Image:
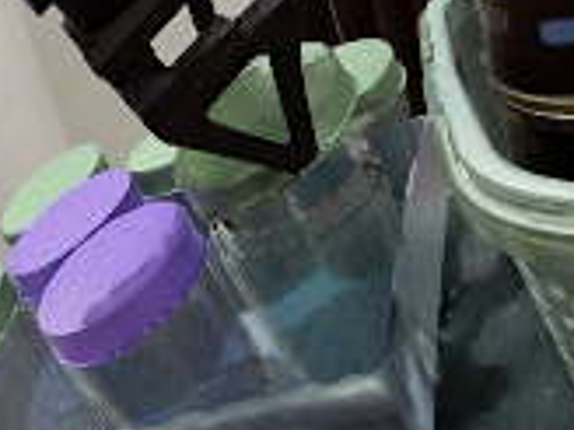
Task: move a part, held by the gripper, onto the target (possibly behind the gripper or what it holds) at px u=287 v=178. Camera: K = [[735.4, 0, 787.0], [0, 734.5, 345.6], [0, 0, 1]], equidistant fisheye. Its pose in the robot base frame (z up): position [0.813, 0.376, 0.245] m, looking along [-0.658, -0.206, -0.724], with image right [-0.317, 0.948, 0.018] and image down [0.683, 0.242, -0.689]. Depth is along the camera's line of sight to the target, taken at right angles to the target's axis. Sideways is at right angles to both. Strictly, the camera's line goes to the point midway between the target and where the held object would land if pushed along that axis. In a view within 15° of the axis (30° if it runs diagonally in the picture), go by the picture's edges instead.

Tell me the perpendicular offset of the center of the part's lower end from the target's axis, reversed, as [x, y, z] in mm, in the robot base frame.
[0.6, 1.5, 0.0]
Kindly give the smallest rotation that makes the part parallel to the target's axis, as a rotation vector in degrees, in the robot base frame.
[-1, -14, 0]
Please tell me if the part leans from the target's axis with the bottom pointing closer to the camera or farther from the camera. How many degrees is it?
6° farther
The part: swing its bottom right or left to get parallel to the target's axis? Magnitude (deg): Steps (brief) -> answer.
Bottom at x=270, y=138
10 mm back along its center line: x=259, y=123
If it were straight, that would be at x=263, y=120
The difference has a component of 4.5 px left
At about 2.13 px/mm, that's 4.5 / 2.13 = 2.1 mm
Its top leans asin(2.1 / 10) = 12° that way, so its bottom points right
Final answer: 12° left
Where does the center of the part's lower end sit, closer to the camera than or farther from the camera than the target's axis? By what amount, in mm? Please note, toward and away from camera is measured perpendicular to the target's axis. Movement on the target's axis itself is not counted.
Hard to tell from this view: probably between 7.0 mm closer and 10.0 mm farther. I'd look again from closer, or from another side.
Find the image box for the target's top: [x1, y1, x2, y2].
[209, 129, 369, 237]
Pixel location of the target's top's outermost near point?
x=303, y=217
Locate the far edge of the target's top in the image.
x=274, y=147
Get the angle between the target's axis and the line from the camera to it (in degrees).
66
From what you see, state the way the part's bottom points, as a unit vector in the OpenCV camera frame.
[0.07, 0.51, 0.86]
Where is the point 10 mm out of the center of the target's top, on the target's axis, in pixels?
x=280, y=161
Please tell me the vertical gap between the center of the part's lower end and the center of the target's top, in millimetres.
22.2
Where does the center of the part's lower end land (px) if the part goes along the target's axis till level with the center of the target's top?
x=286, y=177
